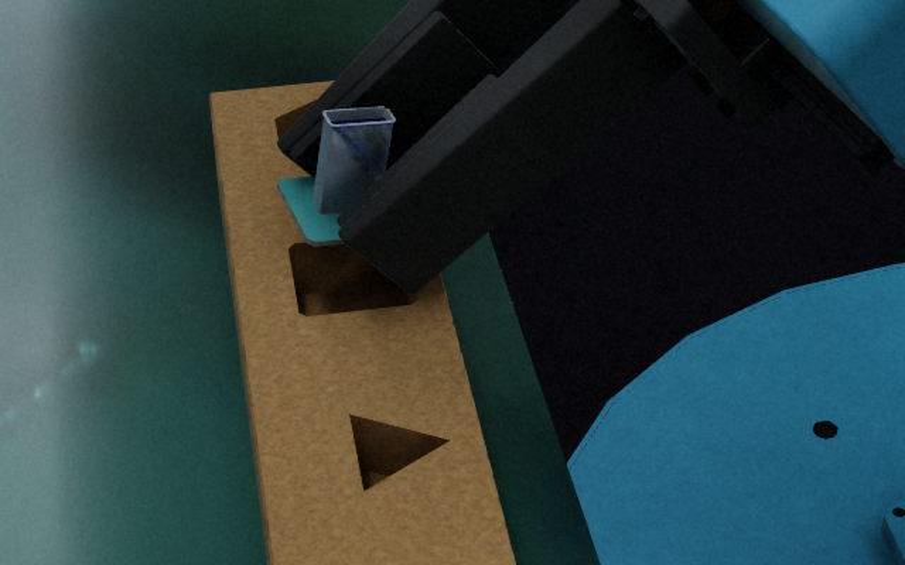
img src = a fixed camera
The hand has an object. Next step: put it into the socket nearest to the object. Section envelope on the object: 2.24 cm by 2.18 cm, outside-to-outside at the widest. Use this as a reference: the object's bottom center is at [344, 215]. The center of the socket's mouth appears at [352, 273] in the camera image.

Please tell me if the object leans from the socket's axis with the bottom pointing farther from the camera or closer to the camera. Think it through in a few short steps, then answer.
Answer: If it were straight, the object would be seen about 52° from end-on
It's seen about 56° from end-on
Its rear end leans 56 - 52 = 4° farther from the camera, so its bottom points closer to the camera
So: closer
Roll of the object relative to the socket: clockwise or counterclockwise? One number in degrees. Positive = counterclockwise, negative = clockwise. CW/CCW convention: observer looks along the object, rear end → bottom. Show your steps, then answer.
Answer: Across its bottom, its midline runs from [290, 220] to [397, 211]
Matched to the socket, that would run from [288, 214] to [400, 217]
So it's rolled about 11° counterclockwise
So: +11
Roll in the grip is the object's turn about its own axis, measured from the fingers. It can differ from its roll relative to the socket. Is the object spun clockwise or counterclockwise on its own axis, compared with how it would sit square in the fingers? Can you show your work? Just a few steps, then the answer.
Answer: Across its bottom, its midline runs from [290, 220] to [397, 211]
Square in the fingers, that would run from [292, 223] to [395, 208]
So it's rolled about 5° clockwise
So: clockwise
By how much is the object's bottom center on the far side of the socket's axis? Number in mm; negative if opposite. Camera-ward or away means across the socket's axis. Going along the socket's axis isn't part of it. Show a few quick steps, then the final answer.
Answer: Bottom at [344, 215], socket at [352, 273]
Gap along the axis ≈ 12.3 mm
Pushed straight in, it lands at [347, 263]
Its miss has a component of 9.9 px farther from the camera
Scale that way ≈ 3.17 px/mm
Offset = 9.9 / 3.17 = 3.1 mm
So: +3.1
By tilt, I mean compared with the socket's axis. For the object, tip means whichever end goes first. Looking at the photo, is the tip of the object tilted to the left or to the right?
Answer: To the left.
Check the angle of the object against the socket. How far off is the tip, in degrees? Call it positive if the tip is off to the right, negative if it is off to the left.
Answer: -9°
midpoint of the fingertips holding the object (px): [346, 216]
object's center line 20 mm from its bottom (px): [357, 130]
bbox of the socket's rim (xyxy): [287, 231, 419, 317]
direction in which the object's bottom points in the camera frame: [-0.15, 0.80, 0.58]
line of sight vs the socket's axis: 50 deg
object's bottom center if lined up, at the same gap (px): [349, 225]
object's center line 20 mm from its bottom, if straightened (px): [340, 133]
